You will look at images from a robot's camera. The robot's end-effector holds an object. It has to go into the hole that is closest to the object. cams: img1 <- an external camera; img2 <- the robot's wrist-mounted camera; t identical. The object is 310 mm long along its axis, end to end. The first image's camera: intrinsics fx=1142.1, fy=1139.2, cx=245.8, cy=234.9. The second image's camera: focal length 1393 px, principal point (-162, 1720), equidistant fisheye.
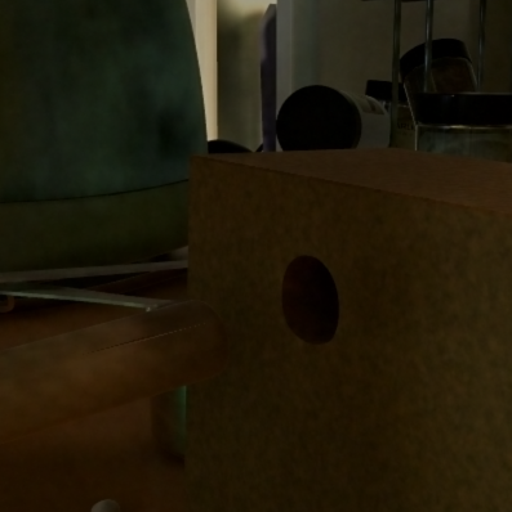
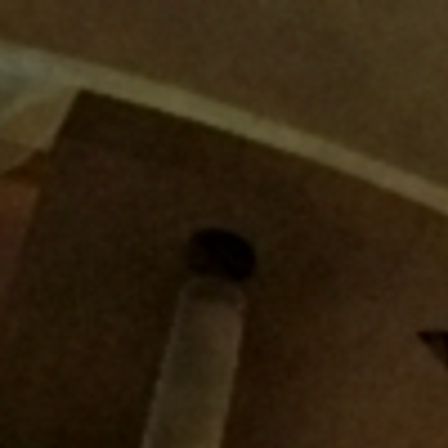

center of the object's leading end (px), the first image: (217, 335)
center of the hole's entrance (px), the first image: (309, 302)
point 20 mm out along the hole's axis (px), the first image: (182, 317)
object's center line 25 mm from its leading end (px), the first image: (39, 385)
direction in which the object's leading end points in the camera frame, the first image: [0.84, -0.20, 0.50]
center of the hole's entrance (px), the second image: (219, 257)
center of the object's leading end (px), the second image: (213, 293)
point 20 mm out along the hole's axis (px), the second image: (215, 289)
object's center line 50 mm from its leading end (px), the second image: (186, 423)
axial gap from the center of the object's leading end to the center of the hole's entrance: 15.0 mm
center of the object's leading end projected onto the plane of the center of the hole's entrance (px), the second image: (217, 269)
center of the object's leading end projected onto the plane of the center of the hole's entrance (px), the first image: (310, 323)
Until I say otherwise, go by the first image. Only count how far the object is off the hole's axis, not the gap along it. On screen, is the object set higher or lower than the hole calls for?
lower
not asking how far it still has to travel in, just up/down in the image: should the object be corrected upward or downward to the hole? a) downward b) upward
b
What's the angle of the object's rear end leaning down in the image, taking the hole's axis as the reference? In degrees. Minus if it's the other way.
7.3
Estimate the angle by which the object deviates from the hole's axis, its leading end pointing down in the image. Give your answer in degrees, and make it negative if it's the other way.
-7.3
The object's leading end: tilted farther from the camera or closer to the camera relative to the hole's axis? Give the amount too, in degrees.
closer, 2.2°
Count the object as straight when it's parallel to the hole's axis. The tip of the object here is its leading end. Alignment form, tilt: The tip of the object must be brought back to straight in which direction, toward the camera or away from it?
The tip must be brought back 2.2° away from the camera.
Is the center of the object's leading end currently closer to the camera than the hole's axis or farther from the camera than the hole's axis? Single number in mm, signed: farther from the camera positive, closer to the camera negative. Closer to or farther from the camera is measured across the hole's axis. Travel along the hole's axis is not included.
0.5
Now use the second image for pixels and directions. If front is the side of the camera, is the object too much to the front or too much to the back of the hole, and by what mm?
Too much to the back, 3.0 mm.
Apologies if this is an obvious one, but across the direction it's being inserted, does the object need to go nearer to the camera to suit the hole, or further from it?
nearer
